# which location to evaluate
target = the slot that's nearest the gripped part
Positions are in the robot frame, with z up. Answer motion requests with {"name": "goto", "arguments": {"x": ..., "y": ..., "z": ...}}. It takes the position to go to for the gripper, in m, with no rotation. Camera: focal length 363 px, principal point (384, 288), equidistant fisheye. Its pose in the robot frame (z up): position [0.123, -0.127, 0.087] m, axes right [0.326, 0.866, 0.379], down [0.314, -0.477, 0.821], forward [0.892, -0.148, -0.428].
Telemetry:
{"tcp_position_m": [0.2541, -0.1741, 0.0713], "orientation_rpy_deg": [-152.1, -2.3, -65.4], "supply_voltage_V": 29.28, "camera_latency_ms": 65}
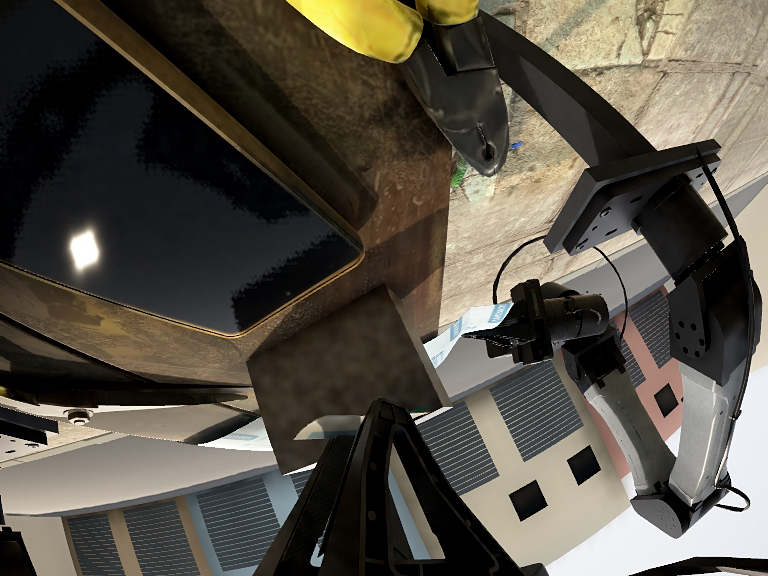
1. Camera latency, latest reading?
65 ms

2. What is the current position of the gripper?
[0.2541, -0.1741, 0.0713]
